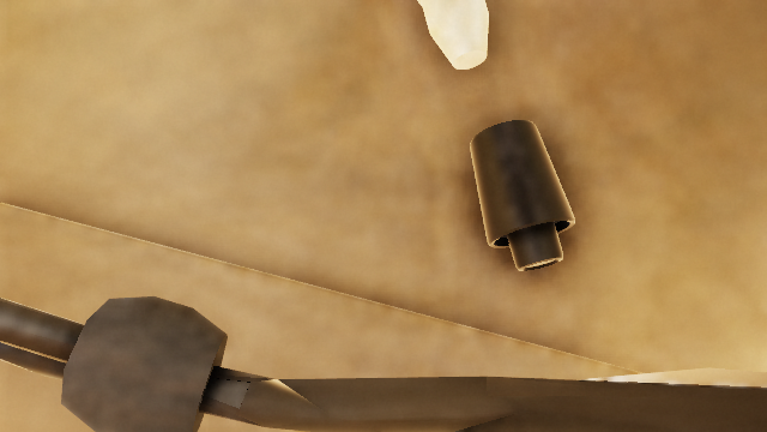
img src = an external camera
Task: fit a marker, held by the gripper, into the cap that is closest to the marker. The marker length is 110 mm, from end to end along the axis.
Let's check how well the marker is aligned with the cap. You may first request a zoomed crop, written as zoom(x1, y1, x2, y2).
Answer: zoom(390, 0, 590, 200)
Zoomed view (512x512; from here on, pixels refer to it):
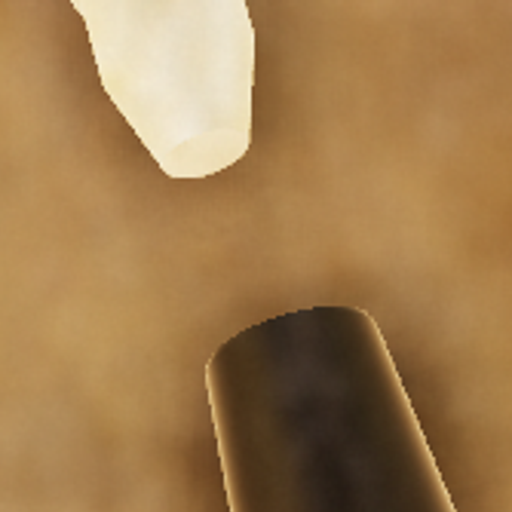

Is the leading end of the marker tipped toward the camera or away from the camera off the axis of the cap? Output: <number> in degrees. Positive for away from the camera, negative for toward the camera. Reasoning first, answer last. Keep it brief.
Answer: Leading end at (205, 154)
10 mm back along its center line: (178, 60)
If it were straight, that would be at (178, 60)
The difference has a component of 0.3 px toward the camera
At about 5.72 px/mm, that's 0.3 / 5.72 = 0.1 mm
Its tail end leans asin(0.1 / 10) = 1° that way, so its leading end points away from the camera
Answer: 1

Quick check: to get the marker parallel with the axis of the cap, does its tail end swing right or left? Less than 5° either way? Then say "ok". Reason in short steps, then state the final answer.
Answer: Leading end at (205, 154)
10 mm back along its center line: (178, 60)
If it were straight, that would be at (178, 60)
The difference has a component of 0.2 px left
At about 11.06 px/mm, that's 0.2 / 11.06 = 0.0 mm
Its tail end leans asin(0.0 / 10) = 0° that way
Answer: ok

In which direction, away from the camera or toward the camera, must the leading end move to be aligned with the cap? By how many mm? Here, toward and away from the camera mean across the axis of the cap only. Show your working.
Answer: Leading end at (205, 154), cap at (289, 348)
Gap along the axis ≈ 19.5 mm
Pushed straight in, it lands at (262, 348)
Its miss has a component of 8.2 px toward the camera
Scale that way ≈ 3.97 px/mm
Offset = 8.2 / 3.97 = 2.1 mm
Answer: Away, 2.1 mm

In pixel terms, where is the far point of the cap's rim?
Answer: (296, 374)

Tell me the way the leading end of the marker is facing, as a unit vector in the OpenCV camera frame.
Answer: [0.22, 0.94, -0.27]

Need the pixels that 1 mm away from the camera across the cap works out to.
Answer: 3.9

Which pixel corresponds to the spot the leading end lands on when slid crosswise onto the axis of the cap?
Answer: (232, 156)

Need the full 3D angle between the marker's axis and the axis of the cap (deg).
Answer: 0°
